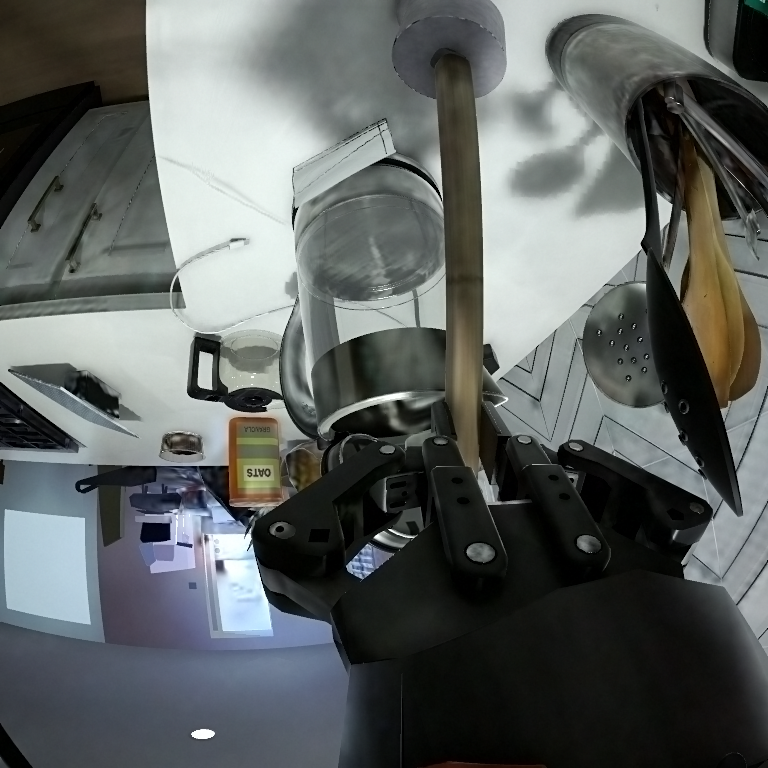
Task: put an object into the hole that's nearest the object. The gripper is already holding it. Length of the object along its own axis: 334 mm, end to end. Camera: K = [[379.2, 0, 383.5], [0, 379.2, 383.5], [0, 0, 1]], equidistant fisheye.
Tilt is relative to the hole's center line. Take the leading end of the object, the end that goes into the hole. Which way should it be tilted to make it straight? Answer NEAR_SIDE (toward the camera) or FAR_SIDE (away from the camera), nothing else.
FAR_SIDE
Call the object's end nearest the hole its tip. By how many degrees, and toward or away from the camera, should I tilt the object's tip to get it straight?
8 degrees, away from the camera.
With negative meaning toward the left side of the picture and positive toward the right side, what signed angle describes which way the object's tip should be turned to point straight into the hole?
+8°
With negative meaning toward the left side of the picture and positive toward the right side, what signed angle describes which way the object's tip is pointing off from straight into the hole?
-8°
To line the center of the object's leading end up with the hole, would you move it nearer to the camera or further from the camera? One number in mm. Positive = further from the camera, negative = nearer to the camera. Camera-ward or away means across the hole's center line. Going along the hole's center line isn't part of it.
2.4
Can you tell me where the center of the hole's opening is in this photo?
(448, 62)
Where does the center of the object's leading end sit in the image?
(452, 62)
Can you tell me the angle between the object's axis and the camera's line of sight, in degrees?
42°
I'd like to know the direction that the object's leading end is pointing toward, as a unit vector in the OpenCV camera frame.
[0.03, -1.00, -0.02]
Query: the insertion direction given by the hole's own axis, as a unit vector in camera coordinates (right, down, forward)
[0.17, -0.98, 0.12]
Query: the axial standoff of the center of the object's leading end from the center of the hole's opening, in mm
3.3 mm
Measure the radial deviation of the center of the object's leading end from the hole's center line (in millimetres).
3.2 mm
